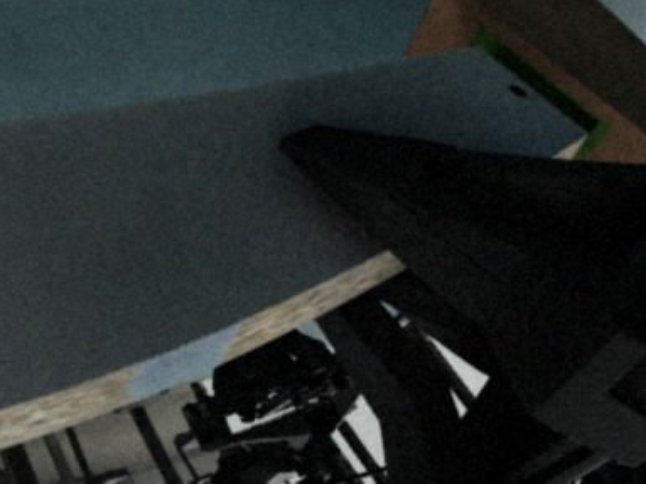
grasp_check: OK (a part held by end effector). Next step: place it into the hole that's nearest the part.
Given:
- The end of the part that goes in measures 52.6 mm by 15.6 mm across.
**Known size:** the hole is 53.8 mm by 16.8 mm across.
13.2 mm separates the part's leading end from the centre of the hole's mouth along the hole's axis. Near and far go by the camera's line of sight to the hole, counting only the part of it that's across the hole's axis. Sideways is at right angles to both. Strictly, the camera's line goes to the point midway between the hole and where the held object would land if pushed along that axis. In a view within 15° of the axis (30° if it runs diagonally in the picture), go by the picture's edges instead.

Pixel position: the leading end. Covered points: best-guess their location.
[521, 105]

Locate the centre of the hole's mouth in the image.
[532, 93]

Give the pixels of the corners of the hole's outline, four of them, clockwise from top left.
[488, 34], [599, 122], [575, 152], [469, 66]

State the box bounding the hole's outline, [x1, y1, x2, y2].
[469, 34, 599, 152]

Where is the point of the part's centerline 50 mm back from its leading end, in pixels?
[436, 137]

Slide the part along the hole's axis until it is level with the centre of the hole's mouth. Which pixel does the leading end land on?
[535, 93]

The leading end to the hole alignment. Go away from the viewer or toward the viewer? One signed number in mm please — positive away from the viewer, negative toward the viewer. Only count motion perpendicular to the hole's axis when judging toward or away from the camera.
1

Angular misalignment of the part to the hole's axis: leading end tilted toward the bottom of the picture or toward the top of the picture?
Down

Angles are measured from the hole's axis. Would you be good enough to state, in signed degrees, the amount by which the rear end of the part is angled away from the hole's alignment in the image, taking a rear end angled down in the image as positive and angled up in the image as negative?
-9°

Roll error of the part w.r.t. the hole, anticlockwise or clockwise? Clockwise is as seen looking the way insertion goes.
Anticlockwise

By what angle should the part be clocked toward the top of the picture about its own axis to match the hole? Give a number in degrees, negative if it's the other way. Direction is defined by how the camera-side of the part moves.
-4
